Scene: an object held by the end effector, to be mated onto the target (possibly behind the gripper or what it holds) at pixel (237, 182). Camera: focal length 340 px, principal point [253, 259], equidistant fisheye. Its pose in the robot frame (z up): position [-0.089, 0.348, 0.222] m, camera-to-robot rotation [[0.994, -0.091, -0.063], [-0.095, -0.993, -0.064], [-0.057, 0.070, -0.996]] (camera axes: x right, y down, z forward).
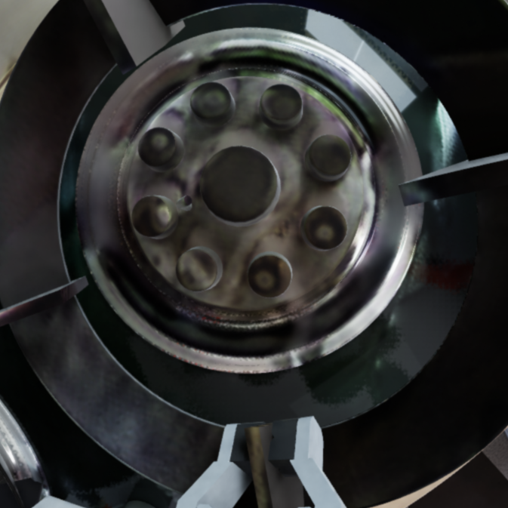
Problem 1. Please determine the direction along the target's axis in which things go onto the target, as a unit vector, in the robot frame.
[0.00, 0.00, -1.00]

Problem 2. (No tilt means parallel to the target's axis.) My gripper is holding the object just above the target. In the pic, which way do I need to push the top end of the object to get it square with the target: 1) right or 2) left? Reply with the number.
1

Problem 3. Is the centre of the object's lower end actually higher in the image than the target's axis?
No

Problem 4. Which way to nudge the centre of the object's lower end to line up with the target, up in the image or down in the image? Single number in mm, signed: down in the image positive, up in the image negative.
-25.3

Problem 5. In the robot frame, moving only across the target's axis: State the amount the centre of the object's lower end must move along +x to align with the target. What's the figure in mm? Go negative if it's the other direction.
-4.7

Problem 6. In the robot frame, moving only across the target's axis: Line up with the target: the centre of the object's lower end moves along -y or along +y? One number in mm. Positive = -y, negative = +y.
-25.9

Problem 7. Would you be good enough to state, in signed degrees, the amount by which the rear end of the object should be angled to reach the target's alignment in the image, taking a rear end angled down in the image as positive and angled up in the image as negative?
-9°

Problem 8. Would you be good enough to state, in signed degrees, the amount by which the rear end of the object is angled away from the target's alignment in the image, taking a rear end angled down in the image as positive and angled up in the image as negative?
+9°

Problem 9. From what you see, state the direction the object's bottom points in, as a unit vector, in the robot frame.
[0.24, 0.14, -0.96]

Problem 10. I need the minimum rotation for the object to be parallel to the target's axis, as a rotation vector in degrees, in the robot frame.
[-8, 14, 0]

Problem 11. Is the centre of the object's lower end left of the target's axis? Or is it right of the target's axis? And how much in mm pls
Right, 7.1 mm

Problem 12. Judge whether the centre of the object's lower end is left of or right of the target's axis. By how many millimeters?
Right, 7.1 mm
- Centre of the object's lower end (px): [245, 228]
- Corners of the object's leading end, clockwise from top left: [173, 6], [505, 156], [313, 440], [71, 285]
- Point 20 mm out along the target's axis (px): [233, 175]
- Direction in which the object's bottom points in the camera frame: [0.28, -0.23, 0.93]
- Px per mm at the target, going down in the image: 1.9
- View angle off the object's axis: 19 degrees
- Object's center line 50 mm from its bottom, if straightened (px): [231, 225]
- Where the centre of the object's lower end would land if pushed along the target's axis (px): [250, 230]
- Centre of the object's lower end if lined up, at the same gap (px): [229, 170]
